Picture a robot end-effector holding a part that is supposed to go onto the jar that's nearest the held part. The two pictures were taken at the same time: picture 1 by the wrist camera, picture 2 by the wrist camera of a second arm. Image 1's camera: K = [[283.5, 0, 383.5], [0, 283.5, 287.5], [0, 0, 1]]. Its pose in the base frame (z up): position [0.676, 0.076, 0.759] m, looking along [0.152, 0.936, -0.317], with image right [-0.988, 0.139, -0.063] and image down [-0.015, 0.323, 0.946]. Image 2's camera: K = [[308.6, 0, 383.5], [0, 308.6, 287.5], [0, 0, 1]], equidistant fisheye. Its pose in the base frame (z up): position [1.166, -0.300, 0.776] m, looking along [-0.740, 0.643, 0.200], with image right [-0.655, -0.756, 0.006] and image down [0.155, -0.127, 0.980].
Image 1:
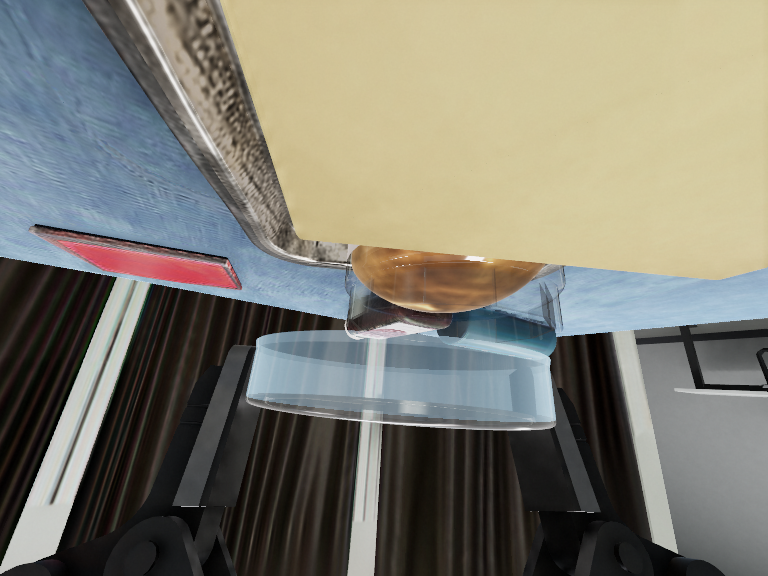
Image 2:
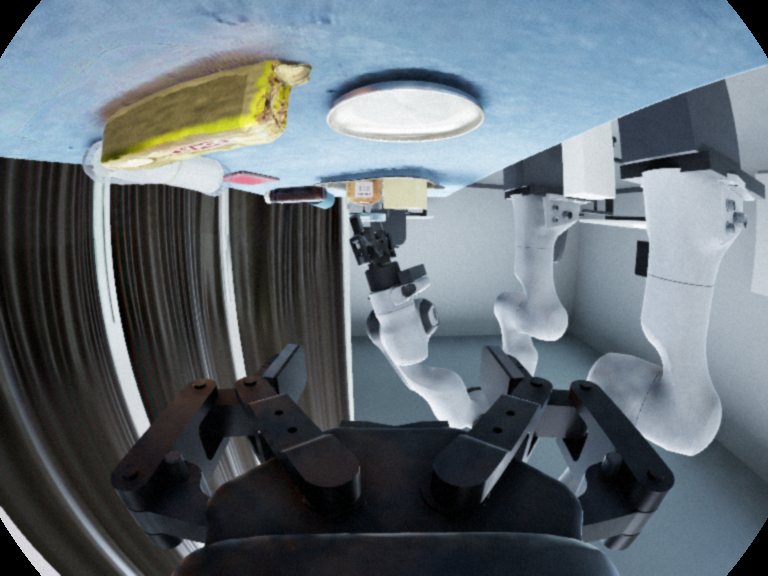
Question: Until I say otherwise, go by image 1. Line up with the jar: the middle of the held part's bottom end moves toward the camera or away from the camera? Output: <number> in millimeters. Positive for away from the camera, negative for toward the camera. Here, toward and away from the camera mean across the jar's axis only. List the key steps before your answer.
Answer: Image 1: leading end at [398, 357], jar at [445, 329]
Image 2: leading end at [366, 214], jar at [364, 209]
Let g be the gap along the axis, d the offset away from image 1's camera, and s the offset to the right in image 1
s ≈ -16.4 mm
In image 1 it looks 9.1 mm out along the axis: 0.98 g + 0.18 d + 0.01 s = 9.1
In image 2 it looks 4.8 mm across the axis (right is positive): -0.72 d + 0.7 s = 4.8
Solving: g = 13.6 mm, d = -22.6 mm
So: 22.6
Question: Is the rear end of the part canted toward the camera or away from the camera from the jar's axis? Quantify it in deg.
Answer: toward, 1 degree
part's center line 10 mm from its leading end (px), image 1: [396, 391]
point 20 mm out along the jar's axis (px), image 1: [445, 382]
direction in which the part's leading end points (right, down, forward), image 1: [0.07, -0.94, 0.34]
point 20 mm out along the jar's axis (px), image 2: [364, 217]
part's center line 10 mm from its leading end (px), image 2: [366, 219]
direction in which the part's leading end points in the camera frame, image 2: [-0.02, -0.98, -0.18]
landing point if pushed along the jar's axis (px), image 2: [366, 208]
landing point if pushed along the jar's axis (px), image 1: [400, 315]
